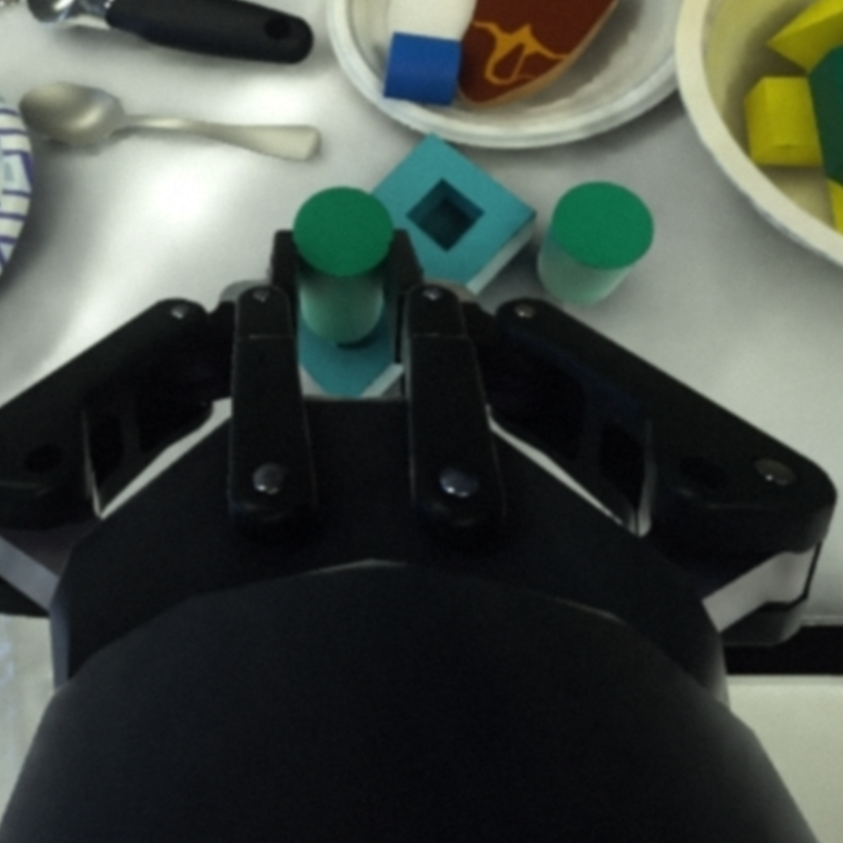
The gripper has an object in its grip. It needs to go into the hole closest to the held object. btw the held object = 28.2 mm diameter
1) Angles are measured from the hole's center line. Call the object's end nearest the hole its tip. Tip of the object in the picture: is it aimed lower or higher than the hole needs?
lower
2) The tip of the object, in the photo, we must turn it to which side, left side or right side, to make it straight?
right
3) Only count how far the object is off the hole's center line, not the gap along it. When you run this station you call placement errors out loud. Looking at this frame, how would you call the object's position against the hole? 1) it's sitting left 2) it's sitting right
1
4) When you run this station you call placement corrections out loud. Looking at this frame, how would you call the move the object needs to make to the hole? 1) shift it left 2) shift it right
2
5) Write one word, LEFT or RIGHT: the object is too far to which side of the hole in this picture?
LEFT
